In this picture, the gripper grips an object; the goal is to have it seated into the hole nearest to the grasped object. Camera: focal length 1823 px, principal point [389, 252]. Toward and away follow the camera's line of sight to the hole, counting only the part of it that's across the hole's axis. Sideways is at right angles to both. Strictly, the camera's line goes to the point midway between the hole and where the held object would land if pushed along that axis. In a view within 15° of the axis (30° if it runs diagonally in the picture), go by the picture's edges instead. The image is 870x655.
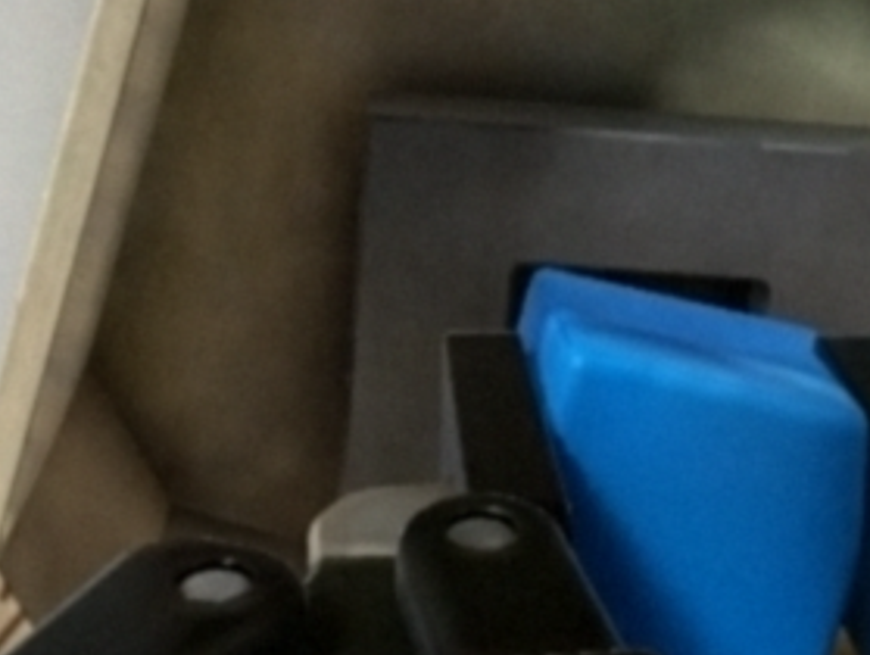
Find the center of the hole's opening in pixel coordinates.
[628, 386]
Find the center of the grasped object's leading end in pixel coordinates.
[640, 426]
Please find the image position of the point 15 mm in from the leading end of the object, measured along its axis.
[666, 480]
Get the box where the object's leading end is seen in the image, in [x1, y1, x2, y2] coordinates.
[463, 262, 820, 582]
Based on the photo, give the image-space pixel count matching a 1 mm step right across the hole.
8.6
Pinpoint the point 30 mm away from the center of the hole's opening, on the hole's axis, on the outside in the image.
[665, 491]
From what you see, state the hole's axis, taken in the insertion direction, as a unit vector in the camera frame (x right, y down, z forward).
[0.00, -0.29, 0.96]
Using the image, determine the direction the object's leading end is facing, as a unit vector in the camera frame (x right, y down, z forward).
[-0.03, -0.24, 0.97]
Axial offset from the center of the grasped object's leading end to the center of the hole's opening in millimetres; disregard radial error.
30.6 mm
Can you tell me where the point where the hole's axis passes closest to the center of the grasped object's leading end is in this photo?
[666, 494]
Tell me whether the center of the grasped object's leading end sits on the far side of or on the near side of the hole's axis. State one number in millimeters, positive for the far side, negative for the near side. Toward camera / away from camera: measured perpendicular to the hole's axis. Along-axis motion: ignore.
-7.9
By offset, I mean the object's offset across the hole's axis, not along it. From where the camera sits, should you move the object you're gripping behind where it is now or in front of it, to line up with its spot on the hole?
Behind
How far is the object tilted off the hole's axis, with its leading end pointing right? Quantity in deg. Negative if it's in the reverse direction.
-2
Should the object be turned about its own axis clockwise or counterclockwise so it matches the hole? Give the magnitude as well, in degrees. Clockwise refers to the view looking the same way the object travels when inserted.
counterclockwise, 9°
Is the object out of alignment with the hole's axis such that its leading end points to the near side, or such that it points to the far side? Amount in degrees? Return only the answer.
far side, 2°
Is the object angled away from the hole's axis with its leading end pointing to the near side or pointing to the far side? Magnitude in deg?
far side, 2°
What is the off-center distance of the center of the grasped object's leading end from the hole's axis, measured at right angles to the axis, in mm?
7.9 mm
